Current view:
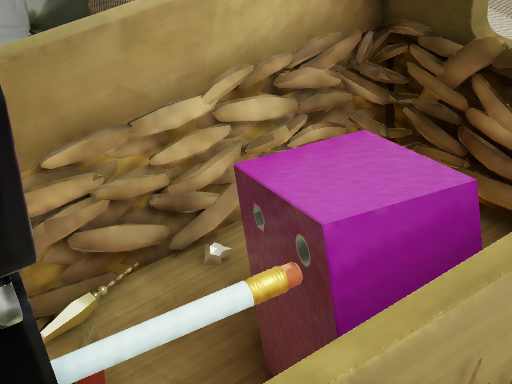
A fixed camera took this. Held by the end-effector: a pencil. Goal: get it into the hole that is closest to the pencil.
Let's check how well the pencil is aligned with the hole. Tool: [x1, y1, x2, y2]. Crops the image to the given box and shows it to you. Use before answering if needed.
[180, 170, 390, 380]
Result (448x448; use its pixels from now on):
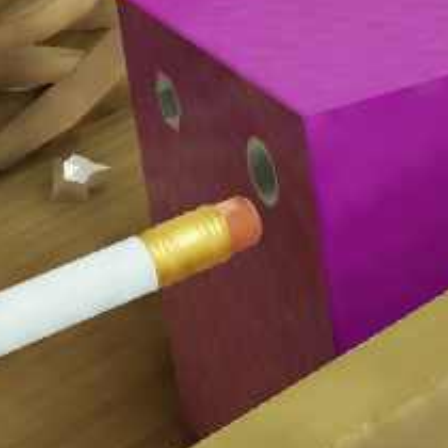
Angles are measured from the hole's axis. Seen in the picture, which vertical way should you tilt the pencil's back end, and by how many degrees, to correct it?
Up, 6°
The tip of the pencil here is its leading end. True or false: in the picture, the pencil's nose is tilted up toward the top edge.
True
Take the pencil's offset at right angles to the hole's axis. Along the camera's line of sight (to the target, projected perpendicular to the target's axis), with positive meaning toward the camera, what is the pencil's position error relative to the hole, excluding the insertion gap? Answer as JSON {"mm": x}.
{"mm": 8.4}
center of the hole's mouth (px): [262, 171]
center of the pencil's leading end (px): [252, 217]
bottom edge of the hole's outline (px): [271, 202]
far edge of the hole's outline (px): [252, 175]
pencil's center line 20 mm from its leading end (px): [116, 274]
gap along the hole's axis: 6.2 mm
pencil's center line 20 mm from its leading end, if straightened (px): [111, 260]
